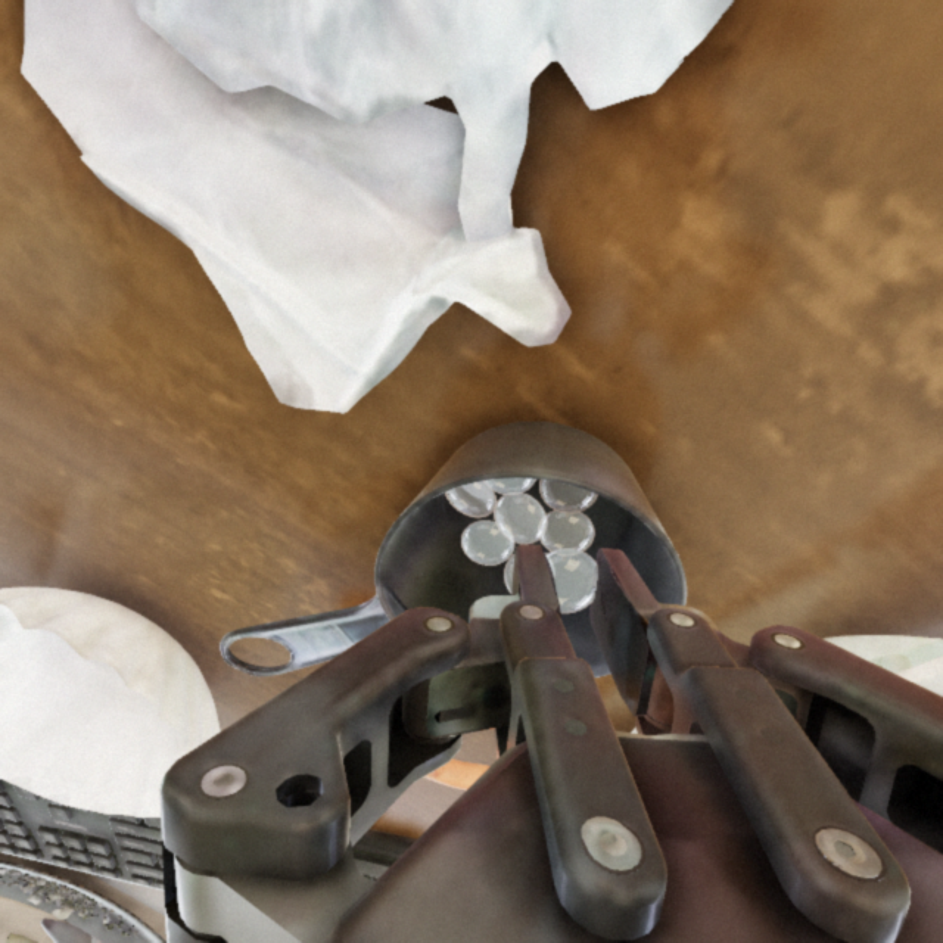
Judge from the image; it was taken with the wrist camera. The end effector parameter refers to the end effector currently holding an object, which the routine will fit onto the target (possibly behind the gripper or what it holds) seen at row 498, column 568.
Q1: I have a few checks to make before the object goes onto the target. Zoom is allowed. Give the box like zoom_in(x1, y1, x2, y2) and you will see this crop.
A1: zoom_in(480, 450, 670, 640)
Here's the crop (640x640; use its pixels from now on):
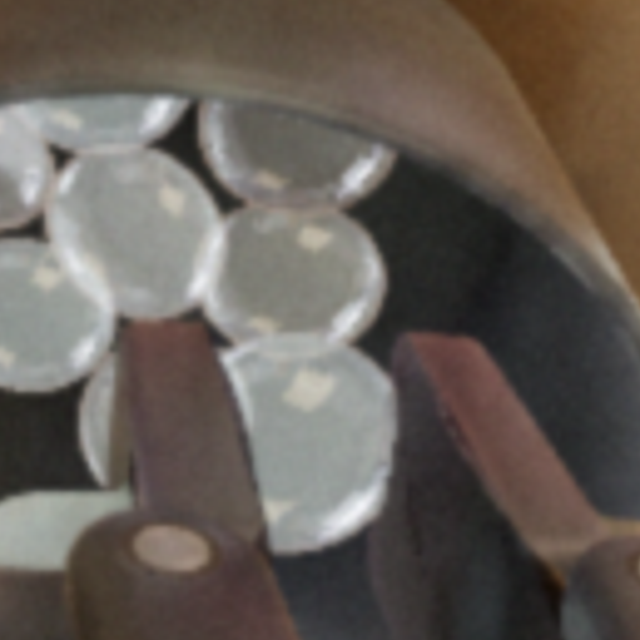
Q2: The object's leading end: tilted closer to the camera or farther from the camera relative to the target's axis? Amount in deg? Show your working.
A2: If it were straight, the object would be seen about 46° from end-on
It's seen about 32° from end-on
Its rear end leans 46 - 32 = 14° closer to the camera, so its leading end points farther from the camera
Answer: 14° farther
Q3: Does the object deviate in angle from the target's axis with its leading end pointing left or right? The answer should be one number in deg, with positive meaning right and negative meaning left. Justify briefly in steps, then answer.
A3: Leading end at [281, 420]
10 mm back along its center line: [299, 489]
If it were straight, that would be at [275, 513]
The difference has a component of 22.9 px right
At about 13.1 px/mm, that's 22.9 / 13.1 = 1.7 mm
Its rear end leans asin(1.7 / 10) = 10° that way, so its leading end points left
Answer: -10
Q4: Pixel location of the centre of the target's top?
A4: [295, 166]
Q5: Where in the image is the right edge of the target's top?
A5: [358, 171]
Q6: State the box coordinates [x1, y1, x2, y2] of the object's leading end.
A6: [171, 323, 391, 513]
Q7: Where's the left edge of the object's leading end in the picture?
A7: [171, 420]
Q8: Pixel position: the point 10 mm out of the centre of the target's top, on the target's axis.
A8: [291, 236]
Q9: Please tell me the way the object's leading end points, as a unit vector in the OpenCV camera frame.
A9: [0.00, -0.37, 0.93]
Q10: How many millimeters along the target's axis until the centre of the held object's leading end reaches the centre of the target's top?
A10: 32.6 mm
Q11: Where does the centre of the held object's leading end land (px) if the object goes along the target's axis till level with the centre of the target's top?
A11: [297, 168]
